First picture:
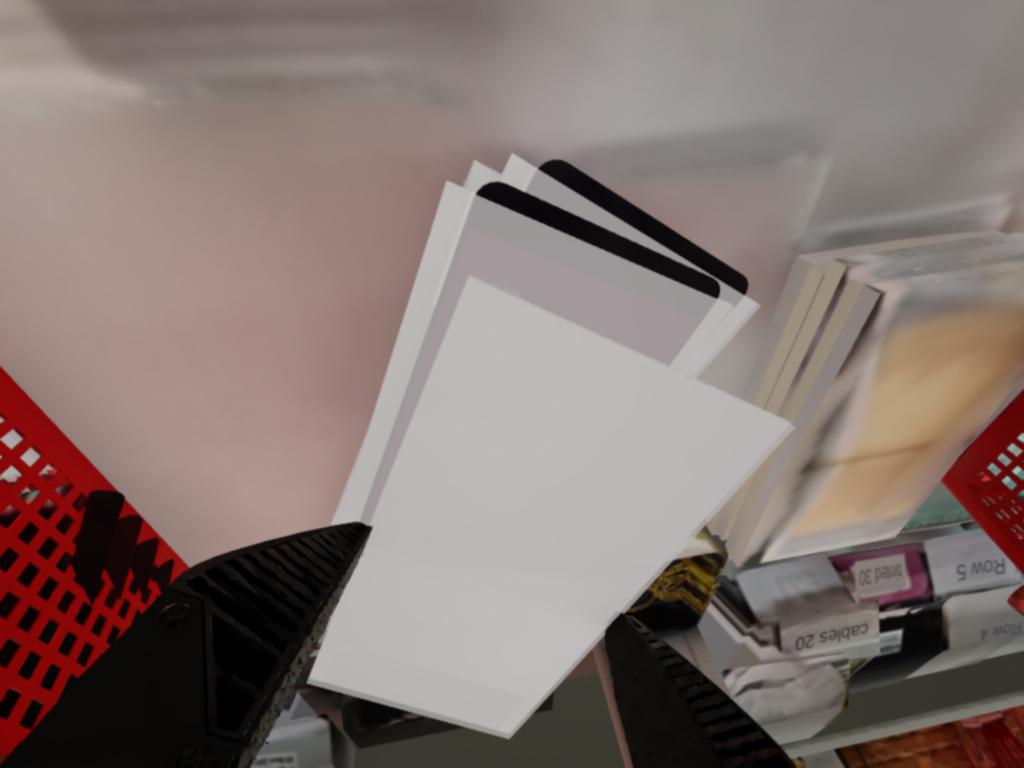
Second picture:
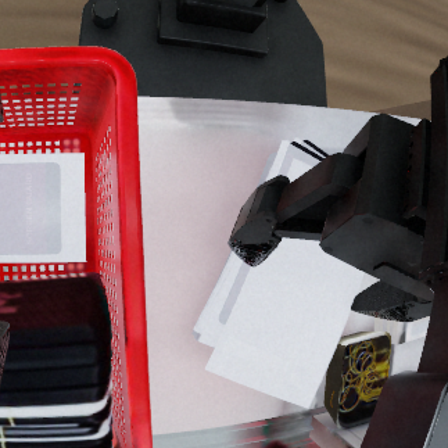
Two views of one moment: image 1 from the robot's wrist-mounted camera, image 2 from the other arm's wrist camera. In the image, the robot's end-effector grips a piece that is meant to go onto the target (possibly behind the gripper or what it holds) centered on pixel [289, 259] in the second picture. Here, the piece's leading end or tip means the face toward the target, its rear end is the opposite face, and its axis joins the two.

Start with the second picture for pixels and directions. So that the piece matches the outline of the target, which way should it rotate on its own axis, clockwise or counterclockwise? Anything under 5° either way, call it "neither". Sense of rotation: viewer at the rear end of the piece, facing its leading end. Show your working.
Across its leading end, its midline runs from (258, 390) to (341, 181)
Matched to the target, that would run from (259, 390) to (339, 180)
So it's rolled about 1° clockwise
Answer: neither
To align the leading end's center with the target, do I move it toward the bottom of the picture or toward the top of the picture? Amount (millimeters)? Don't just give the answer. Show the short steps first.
Leading end at (304, 283), target at (289, 259)
Gap along the axis ≈ 26.8 mm
Pushed straight on, it lands at (288, 279)
Its miss has a component of 19.0 px toward the bottom of the picture
Scale that way ≈ 1.23 px/mm
Offset = 19.0 / 1.23 = 15.4 mm
Answer: 15.4 mm up
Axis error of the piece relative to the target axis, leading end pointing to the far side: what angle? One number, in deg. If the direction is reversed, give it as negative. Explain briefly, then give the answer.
Leading end at (304, 283)
10 mm back along its center line: (309, 283)
If it were straight, that would be at (311, 285)
The difference has a component of 2.5 px to the near side
At about 1.13 px/mm, that's 2.5 / 1.13 = 2.2 mm
Its rear end leans asin(2.2 / 10) = 13° that way, so its leading end points to the far side
Answer: 13
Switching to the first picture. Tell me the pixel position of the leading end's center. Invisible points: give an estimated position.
(495, 578)
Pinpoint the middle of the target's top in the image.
(486, 482)
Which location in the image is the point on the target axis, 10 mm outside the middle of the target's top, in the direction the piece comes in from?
(489, 505)
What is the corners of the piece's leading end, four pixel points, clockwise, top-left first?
(469, 275), (790, 422), (509, 733), (308, 677)
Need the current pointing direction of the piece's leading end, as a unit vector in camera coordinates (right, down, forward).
[0.04, -0.45, 0.89]
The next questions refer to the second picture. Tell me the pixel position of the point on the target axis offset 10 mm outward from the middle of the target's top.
(295, 260)
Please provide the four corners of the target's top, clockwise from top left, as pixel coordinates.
(283, 139), (362, 186), (288, 372), (198, 341)
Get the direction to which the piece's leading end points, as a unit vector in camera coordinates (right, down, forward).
[0.02, 0.21, 0.98]
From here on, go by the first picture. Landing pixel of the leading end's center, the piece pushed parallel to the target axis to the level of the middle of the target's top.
(487, 510)
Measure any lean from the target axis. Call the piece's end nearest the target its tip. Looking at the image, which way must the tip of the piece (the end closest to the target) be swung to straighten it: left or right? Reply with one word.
left
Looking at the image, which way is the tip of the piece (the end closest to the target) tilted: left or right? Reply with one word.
right
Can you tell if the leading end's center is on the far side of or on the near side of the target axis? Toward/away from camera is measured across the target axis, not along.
Far side
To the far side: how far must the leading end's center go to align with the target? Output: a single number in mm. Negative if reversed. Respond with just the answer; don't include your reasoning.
-15.8
